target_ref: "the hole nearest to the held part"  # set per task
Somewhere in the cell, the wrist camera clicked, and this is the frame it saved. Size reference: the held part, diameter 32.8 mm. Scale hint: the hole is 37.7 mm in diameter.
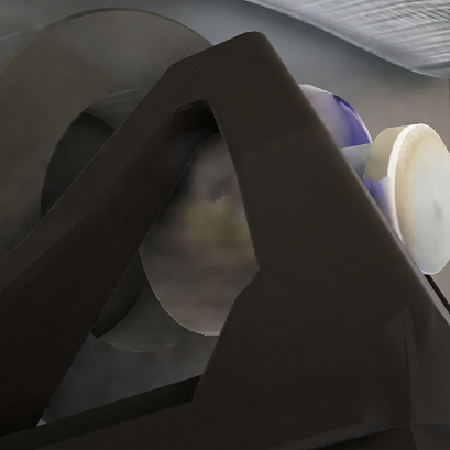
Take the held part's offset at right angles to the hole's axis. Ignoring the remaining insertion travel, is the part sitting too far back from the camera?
Yes.
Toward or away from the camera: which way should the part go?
Toward the camera
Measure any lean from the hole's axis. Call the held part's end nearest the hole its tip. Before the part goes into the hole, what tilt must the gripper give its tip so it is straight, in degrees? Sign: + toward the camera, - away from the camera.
-8°
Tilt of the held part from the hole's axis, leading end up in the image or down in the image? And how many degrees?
1° up
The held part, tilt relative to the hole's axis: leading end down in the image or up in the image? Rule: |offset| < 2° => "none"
none
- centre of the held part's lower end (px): (214, 215)
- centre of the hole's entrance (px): (151, 217)
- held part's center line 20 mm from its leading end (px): (338, 207)
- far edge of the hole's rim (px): (243, 209)
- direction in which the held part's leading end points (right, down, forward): [-0.87, 0.11, 0.48]
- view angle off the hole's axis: 40°
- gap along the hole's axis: 10.8 mm
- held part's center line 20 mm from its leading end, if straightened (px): (325, 205)
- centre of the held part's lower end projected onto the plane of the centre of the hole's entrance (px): (163, 220)
